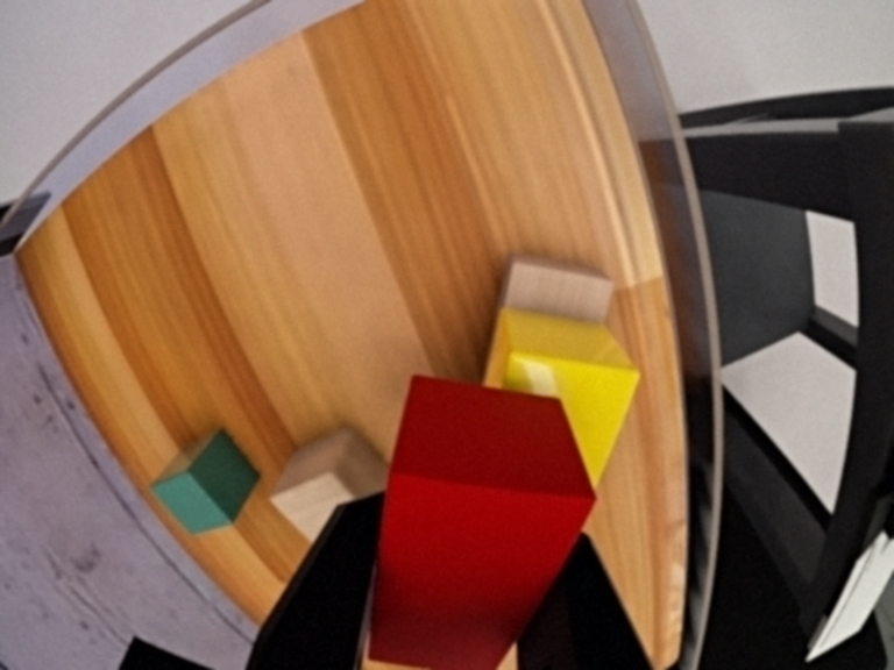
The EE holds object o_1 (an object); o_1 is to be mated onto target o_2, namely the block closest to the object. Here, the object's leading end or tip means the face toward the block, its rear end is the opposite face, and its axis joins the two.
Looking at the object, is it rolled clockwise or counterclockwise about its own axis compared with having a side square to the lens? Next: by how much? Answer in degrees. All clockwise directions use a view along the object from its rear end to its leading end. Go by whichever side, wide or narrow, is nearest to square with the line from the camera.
10° clockwise
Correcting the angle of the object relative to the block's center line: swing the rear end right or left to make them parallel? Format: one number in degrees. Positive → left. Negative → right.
1
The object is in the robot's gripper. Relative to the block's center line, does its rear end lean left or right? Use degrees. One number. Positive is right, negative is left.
1
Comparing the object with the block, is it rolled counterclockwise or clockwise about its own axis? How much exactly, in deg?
1° clockwise
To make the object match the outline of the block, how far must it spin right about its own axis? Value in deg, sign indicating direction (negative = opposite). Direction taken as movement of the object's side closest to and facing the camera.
-1
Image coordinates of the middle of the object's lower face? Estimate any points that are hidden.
[459, 500]
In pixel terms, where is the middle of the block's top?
[542, 477]
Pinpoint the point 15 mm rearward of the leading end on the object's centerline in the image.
[458, 551]
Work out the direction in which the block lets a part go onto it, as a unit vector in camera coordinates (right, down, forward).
[0.05, -0.37, 0.93]
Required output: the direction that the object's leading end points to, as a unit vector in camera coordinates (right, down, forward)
[0.03, -0.38, 0.93]
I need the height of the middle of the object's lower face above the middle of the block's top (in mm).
8
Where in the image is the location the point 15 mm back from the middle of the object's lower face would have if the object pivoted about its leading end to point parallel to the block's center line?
[456, 551]
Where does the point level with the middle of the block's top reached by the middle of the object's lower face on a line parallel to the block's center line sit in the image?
[460, 478]
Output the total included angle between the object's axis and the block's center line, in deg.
1
